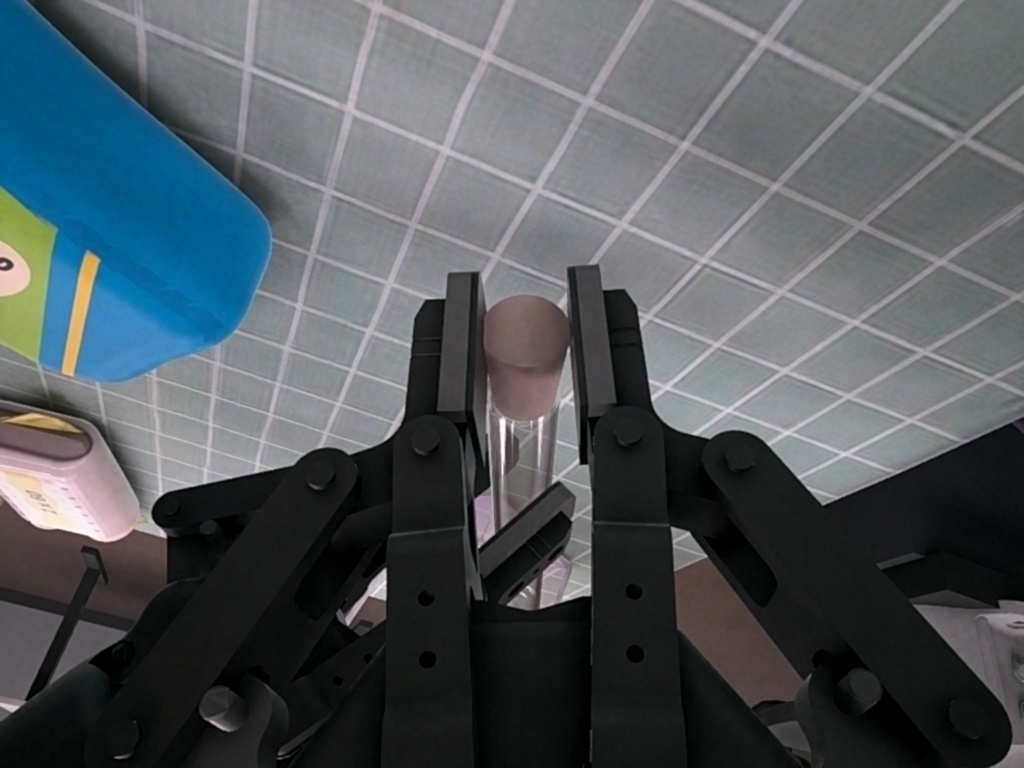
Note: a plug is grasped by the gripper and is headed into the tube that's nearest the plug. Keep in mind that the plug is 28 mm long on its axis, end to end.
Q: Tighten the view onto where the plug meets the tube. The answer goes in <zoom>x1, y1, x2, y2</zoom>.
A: <zoom>420, 300, 600, 480</zoom>
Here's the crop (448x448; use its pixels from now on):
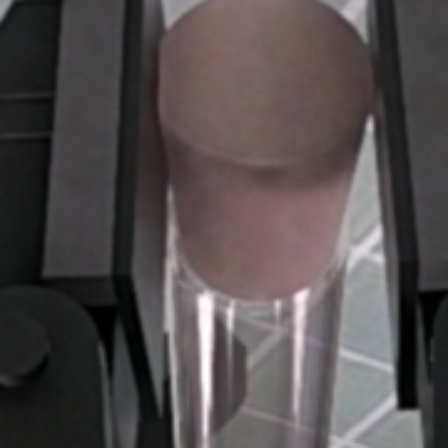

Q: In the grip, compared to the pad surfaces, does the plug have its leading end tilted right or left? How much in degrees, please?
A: 4° left

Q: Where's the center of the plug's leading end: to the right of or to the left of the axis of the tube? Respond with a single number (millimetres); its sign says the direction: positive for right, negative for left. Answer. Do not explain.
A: 0.3

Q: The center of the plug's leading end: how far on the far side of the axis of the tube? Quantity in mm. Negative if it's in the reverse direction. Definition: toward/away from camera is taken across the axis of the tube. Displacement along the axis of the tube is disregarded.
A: -2.8

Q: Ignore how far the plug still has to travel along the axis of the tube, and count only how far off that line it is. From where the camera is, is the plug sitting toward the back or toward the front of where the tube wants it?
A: front

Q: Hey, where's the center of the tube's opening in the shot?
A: (256, 225)

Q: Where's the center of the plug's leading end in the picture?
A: (258, 237)

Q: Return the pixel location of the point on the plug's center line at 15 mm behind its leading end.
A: (261, 152)

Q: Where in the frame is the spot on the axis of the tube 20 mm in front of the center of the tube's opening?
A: (258, 113)

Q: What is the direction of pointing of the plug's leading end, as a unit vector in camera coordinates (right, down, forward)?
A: [0.00, 0.53, 0.85]

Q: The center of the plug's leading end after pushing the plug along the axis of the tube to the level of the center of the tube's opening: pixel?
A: (258, 250)

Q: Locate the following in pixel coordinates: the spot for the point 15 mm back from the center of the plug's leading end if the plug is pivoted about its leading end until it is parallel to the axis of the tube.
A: (260, 154)
